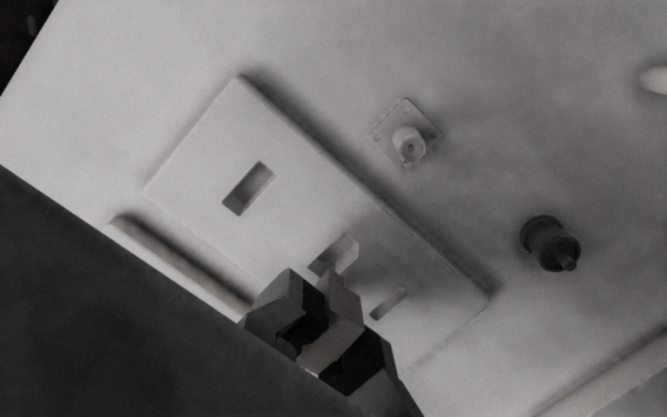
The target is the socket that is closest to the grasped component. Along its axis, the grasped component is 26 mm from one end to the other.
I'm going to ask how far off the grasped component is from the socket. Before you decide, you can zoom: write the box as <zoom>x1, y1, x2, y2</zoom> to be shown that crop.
<zoom>220, 190, 400, 370</zoom>
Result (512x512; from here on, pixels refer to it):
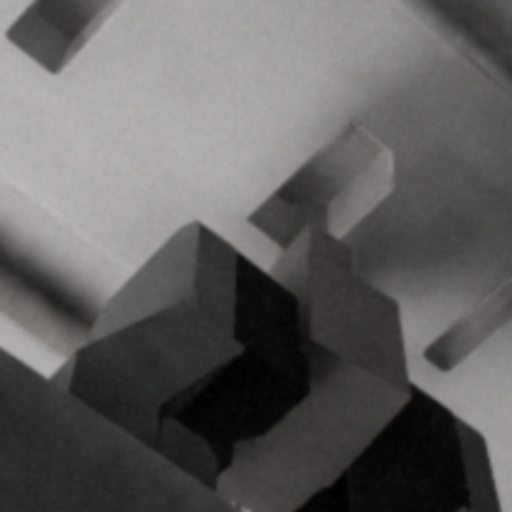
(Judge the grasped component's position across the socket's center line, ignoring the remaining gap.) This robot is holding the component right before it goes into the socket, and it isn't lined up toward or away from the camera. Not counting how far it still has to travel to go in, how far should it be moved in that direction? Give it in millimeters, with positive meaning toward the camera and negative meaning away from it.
+8.7 mm
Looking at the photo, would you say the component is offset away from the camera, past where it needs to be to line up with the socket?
Yes
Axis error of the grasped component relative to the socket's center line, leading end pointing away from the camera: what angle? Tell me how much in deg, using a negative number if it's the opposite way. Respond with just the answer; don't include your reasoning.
0
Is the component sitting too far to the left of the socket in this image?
Yes
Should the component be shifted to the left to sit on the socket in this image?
No
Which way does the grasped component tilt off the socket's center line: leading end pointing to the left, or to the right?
left
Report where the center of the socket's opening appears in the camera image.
(328, 195)
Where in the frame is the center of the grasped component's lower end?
(296, 287)
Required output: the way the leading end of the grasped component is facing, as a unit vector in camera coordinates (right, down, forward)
[-0.03, -0.41, 0.91]
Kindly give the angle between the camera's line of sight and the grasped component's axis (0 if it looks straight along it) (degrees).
35 deg
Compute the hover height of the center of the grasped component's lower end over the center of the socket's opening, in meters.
0.0067 m
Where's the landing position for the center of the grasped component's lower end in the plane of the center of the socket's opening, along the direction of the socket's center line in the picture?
(297, 256)
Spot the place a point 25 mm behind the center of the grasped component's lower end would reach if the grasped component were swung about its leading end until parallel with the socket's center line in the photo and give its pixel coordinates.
(290, 432)
